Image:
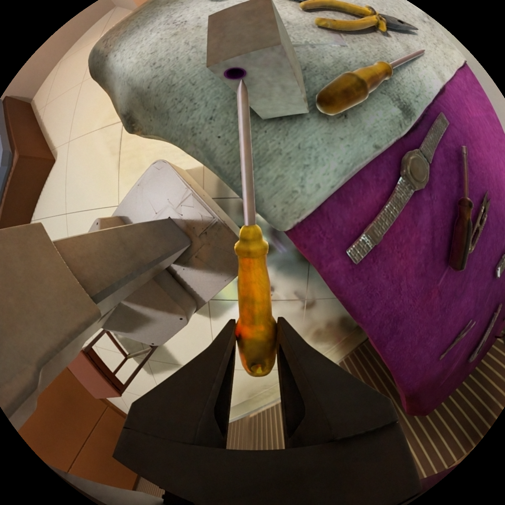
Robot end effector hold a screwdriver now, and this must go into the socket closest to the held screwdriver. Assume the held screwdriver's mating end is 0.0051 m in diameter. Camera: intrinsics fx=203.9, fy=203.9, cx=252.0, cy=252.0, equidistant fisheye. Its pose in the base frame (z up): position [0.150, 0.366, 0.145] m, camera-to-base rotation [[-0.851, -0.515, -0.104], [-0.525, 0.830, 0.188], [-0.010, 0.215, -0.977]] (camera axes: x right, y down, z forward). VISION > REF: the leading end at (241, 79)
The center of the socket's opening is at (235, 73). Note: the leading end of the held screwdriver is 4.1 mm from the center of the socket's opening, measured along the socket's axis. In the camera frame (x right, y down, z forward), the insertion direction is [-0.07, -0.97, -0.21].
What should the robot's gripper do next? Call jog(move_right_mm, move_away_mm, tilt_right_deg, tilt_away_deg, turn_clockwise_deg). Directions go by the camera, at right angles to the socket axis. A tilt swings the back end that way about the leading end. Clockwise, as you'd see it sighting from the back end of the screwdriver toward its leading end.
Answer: jog(-3.0, -0.4, 1, -4, 0)
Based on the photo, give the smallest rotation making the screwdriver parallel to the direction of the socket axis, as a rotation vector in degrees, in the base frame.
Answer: [3, 2, 1]
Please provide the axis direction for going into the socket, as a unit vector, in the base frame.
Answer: [0.58, -0.81, 0.00]
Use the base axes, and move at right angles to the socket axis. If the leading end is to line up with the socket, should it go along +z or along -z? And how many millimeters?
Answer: 0 mm
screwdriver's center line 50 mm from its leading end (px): (247, 179)
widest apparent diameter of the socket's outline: 19 px
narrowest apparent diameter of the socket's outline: 10 px
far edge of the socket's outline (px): (235, 78)
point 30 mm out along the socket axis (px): (238, 126)
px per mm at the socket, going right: 2.2
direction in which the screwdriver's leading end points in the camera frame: [-0.05, -0.96, -0.29]
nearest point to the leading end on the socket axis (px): (235, 79)
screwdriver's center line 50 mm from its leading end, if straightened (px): (249, 178)
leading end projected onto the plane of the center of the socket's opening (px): (241, 73)
